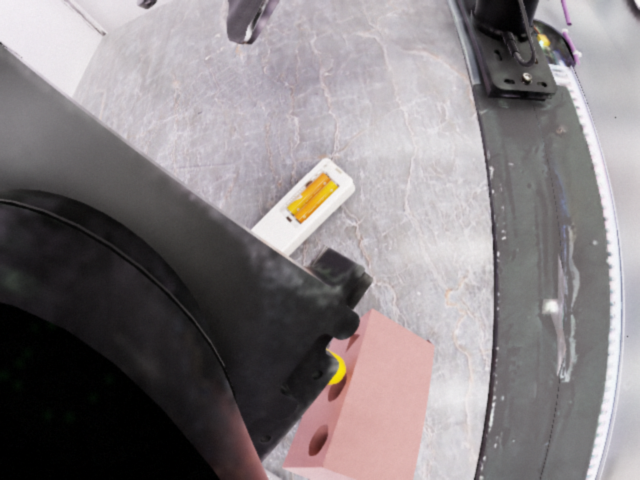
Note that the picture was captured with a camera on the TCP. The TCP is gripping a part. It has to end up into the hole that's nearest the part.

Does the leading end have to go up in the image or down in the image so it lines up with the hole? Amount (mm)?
down, 6.5 mm
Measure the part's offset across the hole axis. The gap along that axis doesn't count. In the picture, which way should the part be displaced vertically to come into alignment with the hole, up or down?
Down
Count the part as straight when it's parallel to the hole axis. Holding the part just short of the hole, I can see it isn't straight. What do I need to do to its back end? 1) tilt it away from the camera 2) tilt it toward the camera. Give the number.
1
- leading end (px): [340, 375]
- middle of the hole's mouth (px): [337, 386]
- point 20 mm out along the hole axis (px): [305, 369]
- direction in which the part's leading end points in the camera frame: [0.76, 0.59, 0.29]
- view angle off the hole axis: 69 degrees
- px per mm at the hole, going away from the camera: 0.7
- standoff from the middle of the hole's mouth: 1.6 mm
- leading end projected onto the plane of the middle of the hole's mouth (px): [343, 376]
